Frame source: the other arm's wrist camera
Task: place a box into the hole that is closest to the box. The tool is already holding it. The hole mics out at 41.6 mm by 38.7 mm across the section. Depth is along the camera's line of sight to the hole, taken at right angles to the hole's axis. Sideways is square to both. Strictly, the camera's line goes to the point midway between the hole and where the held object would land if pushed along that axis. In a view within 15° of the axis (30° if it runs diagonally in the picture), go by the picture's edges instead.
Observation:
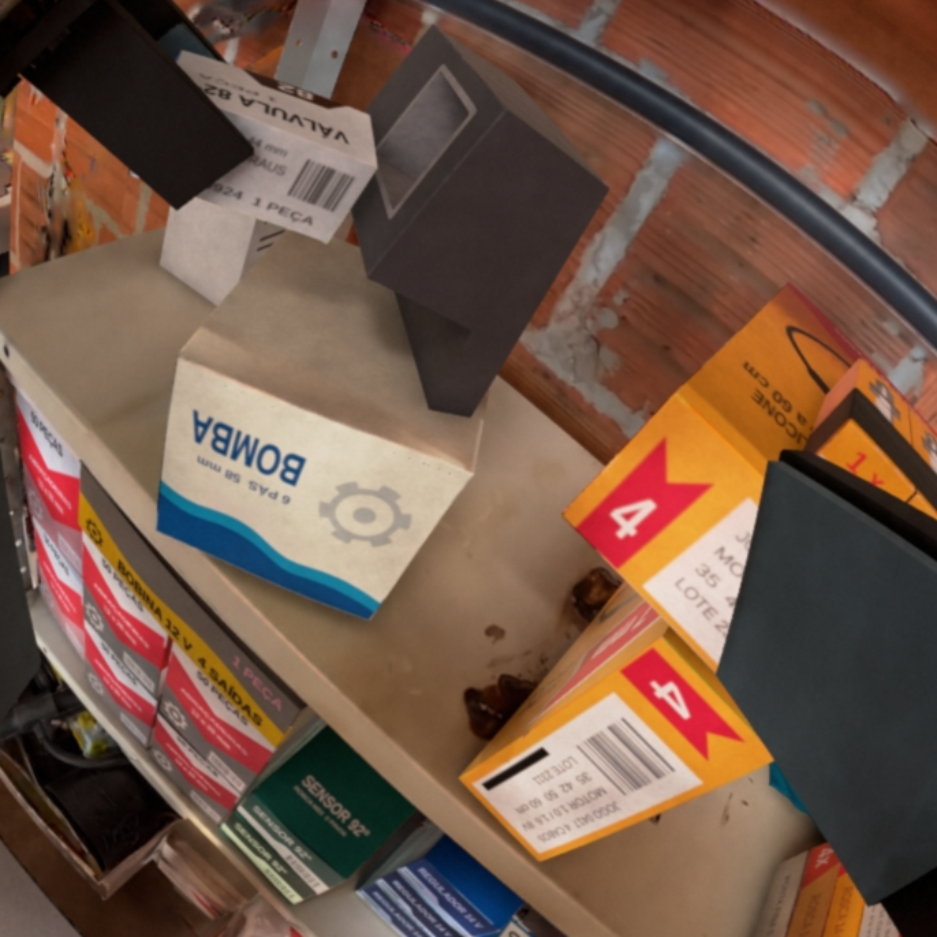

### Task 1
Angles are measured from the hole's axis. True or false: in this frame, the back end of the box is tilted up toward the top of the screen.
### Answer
False

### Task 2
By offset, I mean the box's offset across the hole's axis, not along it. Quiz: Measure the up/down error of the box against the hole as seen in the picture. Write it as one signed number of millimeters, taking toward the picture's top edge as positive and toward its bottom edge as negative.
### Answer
-23 mm

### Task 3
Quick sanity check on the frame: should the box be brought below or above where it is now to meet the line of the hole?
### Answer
Above

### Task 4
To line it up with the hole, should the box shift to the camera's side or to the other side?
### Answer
the camera's side

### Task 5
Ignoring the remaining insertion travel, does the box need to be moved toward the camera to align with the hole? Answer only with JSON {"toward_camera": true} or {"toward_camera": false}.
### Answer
{"toward_camera": true}
